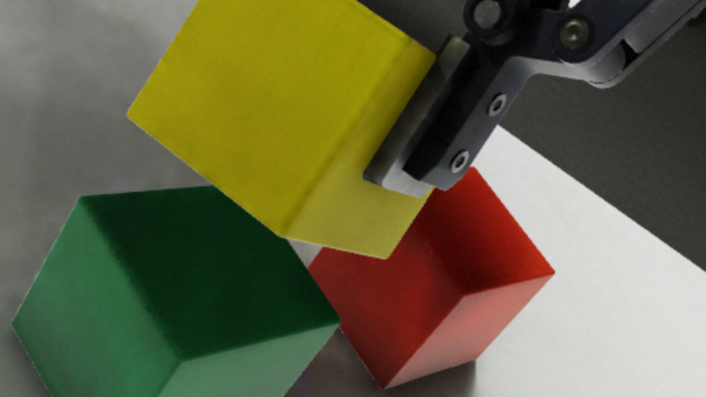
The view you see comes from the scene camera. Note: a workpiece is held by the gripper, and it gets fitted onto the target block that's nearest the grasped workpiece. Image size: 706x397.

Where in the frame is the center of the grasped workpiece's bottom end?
(264, 193)
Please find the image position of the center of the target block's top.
(218, 260)
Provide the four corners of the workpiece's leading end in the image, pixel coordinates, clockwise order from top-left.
(122, 115), (251, 157), (387, 261), (280, 238)
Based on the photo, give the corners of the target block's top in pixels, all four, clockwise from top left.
(77, 193), (249, 180), (345, 321), (180, 361)
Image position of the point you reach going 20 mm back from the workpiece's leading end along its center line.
(310, 122)
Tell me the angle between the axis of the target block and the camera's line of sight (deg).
49 degrees
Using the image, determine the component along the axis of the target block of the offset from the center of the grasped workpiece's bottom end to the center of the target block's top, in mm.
24.6 mm
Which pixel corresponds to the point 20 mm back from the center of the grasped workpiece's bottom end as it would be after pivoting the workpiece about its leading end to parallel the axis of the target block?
(303, 133)
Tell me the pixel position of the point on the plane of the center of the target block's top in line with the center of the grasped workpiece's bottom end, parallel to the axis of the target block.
(219, 260)
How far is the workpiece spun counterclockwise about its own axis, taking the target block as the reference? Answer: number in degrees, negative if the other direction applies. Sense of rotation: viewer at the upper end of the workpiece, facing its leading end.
5
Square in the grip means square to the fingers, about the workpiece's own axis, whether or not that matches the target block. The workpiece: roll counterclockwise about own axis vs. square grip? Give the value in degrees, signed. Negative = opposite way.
0
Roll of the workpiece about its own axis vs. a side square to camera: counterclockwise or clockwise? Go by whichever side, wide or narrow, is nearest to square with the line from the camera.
Clockwise
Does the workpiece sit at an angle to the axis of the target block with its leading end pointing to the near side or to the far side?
Near side
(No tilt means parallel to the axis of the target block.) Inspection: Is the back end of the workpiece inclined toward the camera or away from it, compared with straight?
The back end is inclined 26° away from the camera.
